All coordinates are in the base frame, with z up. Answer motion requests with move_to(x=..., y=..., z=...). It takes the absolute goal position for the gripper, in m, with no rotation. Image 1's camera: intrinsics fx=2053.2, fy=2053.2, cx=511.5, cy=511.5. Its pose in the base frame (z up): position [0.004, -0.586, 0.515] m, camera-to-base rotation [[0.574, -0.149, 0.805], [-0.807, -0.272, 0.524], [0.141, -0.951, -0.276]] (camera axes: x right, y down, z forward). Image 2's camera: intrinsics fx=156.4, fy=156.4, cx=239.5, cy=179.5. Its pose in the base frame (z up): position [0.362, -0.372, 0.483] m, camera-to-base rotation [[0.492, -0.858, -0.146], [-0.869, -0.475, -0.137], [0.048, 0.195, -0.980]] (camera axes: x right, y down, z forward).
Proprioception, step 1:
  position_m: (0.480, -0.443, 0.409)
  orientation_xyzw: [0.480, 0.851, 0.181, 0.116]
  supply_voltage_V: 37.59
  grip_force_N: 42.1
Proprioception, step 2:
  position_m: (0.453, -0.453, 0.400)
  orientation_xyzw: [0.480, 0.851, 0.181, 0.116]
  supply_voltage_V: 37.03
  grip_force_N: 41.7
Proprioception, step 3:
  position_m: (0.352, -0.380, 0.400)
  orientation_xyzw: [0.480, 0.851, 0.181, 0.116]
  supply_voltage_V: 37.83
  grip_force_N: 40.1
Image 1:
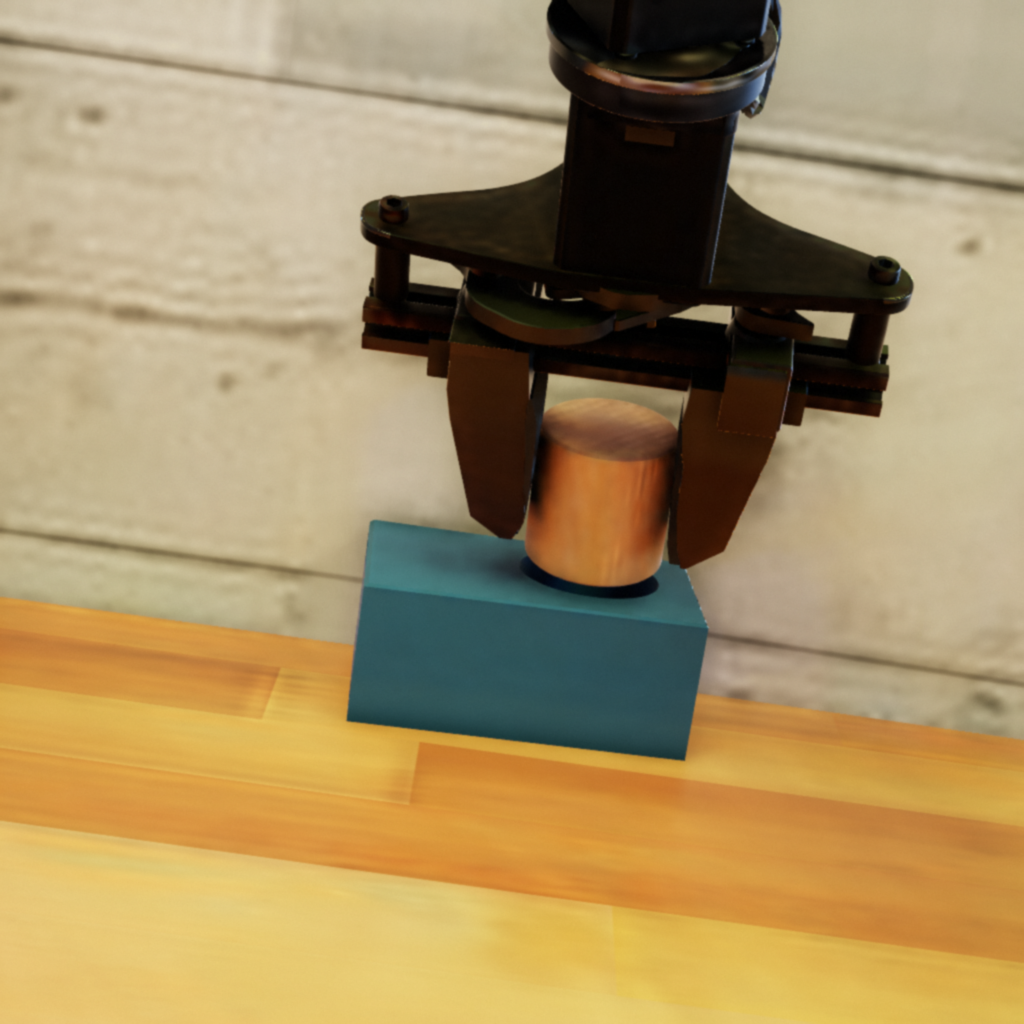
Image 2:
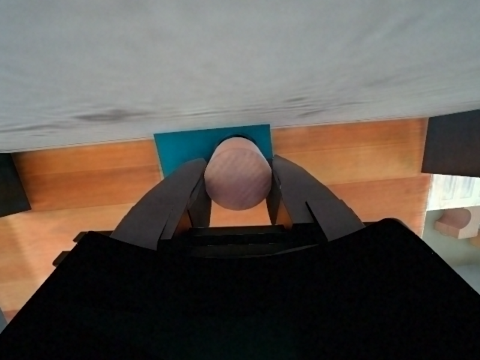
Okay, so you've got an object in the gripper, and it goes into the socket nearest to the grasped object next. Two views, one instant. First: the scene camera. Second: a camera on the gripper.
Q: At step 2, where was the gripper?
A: (0.453, -0.453, 0.400)

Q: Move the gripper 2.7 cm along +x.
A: move_to(x=0.379, y=-0.380, z=0.400)

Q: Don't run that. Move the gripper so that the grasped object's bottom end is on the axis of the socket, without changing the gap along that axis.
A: move_to(x=0.354, y=-0.378, z=0.400)

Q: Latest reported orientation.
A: [0.480, 0.851, 0.181, 0.116]
